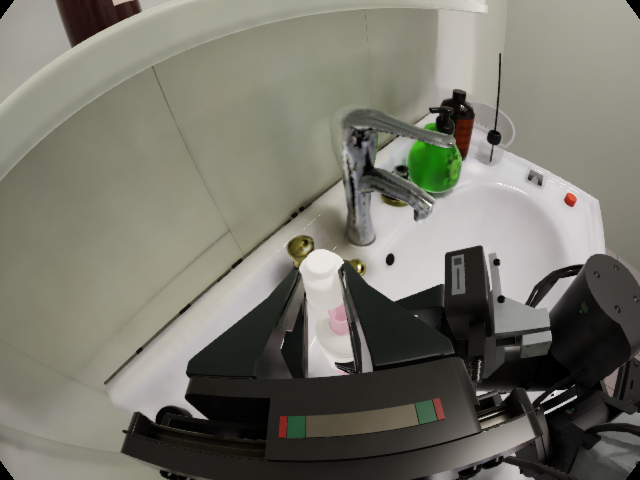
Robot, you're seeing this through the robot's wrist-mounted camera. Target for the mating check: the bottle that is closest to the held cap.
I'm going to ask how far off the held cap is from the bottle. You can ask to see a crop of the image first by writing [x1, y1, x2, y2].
[280, 240, 390, 350]
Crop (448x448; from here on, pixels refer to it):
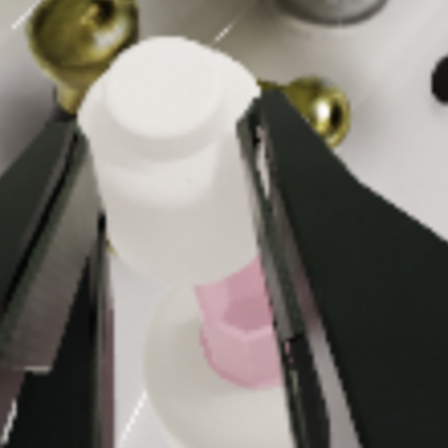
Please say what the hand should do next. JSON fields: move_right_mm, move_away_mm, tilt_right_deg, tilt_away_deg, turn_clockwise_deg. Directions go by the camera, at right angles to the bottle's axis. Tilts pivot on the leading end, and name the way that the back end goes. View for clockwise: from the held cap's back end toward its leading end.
{"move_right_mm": 6.3, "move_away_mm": -1.8, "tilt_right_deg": -1, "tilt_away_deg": 1, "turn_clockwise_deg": 0}
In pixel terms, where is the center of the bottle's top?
[251, 287]
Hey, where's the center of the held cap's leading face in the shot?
[190, 207]
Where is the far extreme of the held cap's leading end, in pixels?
[176, 135]
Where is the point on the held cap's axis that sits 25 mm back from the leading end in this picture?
[167, 105]
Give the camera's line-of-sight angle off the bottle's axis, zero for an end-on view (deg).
25°
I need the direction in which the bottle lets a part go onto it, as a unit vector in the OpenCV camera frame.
[0.14, 0.64, 0.76]
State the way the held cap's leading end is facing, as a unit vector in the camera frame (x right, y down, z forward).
[0.13, 0.63, 0.77]
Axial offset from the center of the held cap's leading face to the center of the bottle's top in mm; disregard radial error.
25 mm
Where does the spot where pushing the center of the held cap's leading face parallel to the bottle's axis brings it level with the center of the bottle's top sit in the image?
[209, 285]
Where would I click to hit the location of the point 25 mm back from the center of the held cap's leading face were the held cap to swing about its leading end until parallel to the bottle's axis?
[164, 103]
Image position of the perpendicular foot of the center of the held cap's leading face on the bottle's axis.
[237, 208]
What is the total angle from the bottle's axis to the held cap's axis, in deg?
1°
